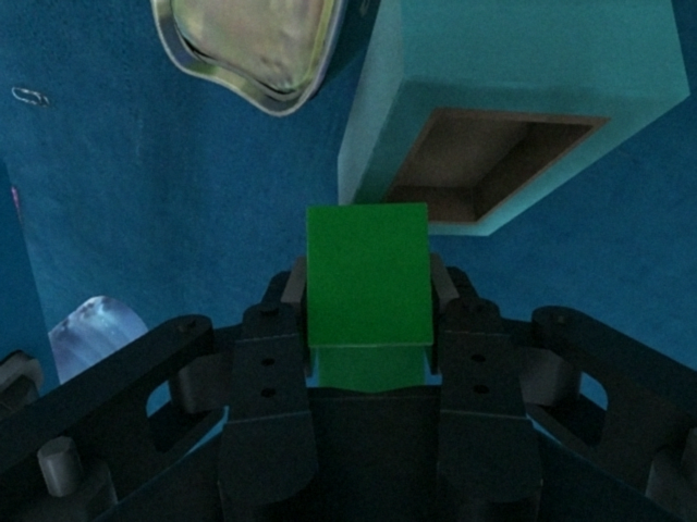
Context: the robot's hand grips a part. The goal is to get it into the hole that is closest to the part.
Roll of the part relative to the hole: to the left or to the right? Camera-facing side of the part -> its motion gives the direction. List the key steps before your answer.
Across its leading end, its midline runs from (318,232) to (415,229)
Matched to the hole, that would run from (318,230) to (413,231)
So it's rolled about 10° to the left
So: left
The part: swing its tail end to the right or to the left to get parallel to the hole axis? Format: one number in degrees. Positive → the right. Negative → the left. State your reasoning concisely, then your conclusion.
Leading end at (366,230)
30 mm back along its center line: (369,325)
If it were straight, that would be at (369,325)
The difference has a component of 0.8 px to the left
At about 3.27 px/mm, that's 0.8 / 3.27 = 0.2 mm
Its tail end leans asin(0.2 / 30) = 0° that way
So: 0
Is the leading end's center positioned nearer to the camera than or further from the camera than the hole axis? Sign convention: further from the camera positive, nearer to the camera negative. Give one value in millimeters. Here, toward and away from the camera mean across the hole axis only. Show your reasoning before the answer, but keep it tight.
Leading end at (366,230), hole at (461,182)
Gap along the axis ≈ 5.4 mm
Pushed straight in, it lands at (366,214)
Its miss has a component of 25.1 px further from the camera
Scale that way ≈ 1.19 px/mm
Offset = 25.1 / 1.19 = 21.1 mm
So: 21.1
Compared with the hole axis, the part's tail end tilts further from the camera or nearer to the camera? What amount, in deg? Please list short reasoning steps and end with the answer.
If it were straight, the part would be seen about 73° from end-on
It's seen about 77° from end-on
Its tail end leans 77 - 73 = 4° further from the camera, so its leading end points nearer to the camera
So: 4° further
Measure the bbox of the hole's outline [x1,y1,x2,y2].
[375, 116, 595, 222]
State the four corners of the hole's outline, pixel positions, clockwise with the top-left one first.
(438,116), (595,125), (475,222), (375,219)
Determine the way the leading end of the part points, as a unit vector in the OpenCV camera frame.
[-0.02, -0.99, 0.16]
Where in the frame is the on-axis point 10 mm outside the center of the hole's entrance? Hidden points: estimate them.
(464,217)
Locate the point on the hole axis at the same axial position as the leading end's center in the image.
(463,201)
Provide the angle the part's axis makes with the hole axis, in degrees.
5
